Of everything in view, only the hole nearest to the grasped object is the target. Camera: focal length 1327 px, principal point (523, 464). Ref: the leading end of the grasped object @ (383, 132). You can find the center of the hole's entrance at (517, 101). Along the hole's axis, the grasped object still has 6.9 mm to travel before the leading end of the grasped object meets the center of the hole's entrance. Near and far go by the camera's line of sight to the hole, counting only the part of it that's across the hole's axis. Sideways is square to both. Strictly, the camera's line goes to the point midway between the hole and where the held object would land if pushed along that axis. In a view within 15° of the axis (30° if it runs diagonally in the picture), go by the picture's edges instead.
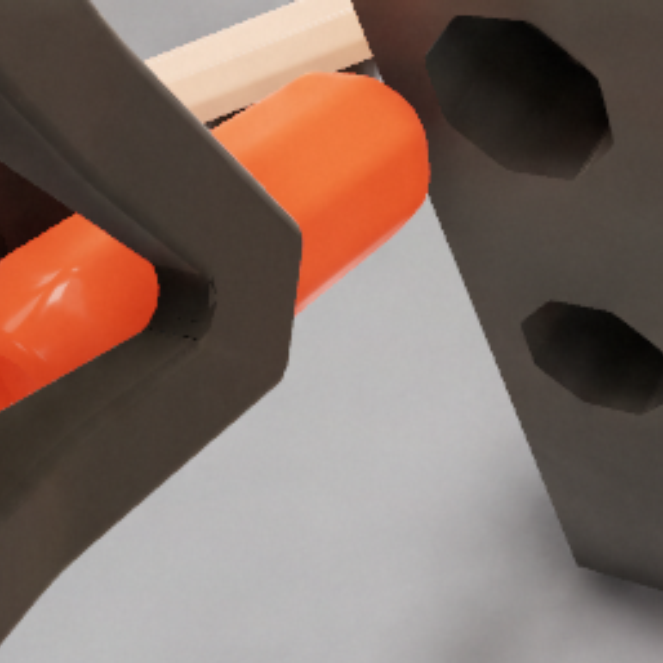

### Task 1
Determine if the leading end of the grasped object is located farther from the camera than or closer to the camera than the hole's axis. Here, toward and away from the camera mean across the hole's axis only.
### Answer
farther
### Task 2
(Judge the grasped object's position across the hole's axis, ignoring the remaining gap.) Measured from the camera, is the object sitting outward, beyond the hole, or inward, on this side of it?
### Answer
Outward
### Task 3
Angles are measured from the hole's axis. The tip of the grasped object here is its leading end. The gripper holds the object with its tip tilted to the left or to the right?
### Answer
The tip is tilted to the right.
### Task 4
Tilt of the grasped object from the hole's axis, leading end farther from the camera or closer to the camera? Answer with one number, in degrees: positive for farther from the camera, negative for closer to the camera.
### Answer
15
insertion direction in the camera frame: [0.43, -0.78, 0.45]
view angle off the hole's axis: 50 degrees
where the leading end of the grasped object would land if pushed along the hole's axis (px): (413, 91)
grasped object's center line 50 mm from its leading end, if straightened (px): (121, 499)
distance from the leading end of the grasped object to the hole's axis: 13 mm
